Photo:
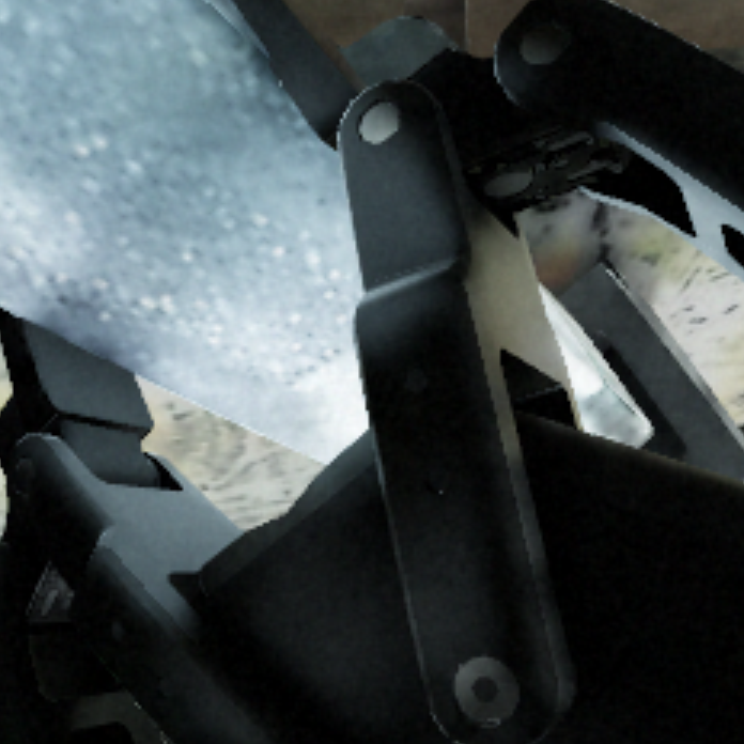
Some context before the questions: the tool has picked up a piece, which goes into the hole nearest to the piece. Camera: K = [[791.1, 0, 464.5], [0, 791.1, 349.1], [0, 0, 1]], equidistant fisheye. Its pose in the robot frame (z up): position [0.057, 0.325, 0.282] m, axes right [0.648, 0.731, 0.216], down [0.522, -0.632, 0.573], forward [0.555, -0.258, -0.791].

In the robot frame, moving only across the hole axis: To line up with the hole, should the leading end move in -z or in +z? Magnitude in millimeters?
1 mm +z
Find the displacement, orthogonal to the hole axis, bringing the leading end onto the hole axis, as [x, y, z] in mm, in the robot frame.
[0.3, 0.3, 0.8]
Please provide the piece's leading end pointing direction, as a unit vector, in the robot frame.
[0.96, -0.08, -0.28]
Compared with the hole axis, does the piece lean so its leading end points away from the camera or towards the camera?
towards
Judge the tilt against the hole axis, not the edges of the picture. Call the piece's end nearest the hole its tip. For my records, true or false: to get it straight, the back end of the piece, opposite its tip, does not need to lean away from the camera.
True
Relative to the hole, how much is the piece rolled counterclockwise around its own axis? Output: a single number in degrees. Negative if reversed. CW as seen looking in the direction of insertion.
1
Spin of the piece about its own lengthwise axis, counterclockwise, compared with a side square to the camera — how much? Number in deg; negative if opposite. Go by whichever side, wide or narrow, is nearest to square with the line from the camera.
-19
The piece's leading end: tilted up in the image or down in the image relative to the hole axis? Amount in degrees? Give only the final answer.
8 deg down
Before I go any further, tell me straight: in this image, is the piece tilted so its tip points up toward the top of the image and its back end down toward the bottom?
No
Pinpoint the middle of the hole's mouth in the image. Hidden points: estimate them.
(577, 440)
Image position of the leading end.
(541, 425)
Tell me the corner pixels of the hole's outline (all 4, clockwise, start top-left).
(477, 430), (600, 328), (689, 451), (552, 554)
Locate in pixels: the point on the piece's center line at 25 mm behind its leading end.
(501, 397)
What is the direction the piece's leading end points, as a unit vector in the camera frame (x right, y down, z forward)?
[0.50, 0.39, 0.77]
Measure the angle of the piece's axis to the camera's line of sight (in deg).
32
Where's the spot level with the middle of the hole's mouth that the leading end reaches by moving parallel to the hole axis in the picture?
(575, 439)
